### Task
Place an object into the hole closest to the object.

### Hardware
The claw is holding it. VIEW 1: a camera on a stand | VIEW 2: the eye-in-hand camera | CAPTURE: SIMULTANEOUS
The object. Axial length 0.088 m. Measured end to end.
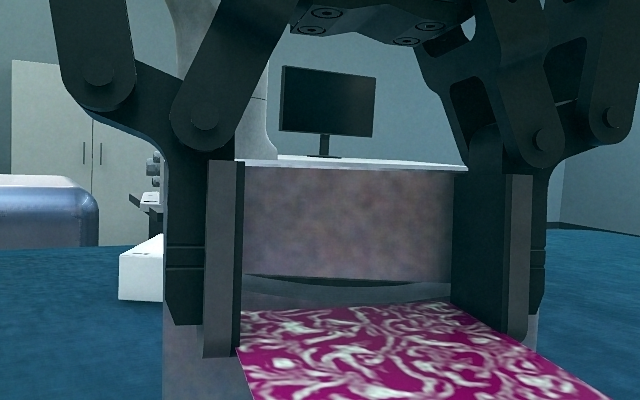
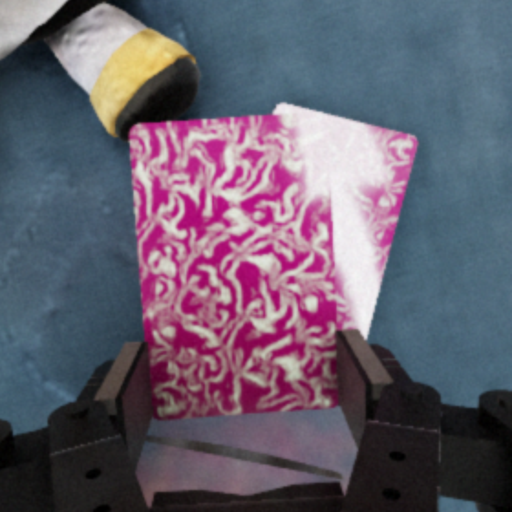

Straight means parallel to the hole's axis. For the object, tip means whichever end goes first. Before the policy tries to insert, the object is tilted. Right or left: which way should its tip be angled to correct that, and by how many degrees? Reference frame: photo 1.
Right, 15 degrees
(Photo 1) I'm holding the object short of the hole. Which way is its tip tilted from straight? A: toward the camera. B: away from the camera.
A
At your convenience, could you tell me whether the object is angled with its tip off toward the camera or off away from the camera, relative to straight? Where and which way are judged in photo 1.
Toward
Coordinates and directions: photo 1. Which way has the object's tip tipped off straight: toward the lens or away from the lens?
Toward the lens, by 3°.
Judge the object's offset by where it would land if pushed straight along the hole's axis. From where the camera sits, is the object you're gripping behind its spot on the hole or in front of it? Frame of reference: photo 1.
Behind
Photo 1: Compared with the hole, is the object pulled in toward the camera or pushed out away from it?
Pushed out
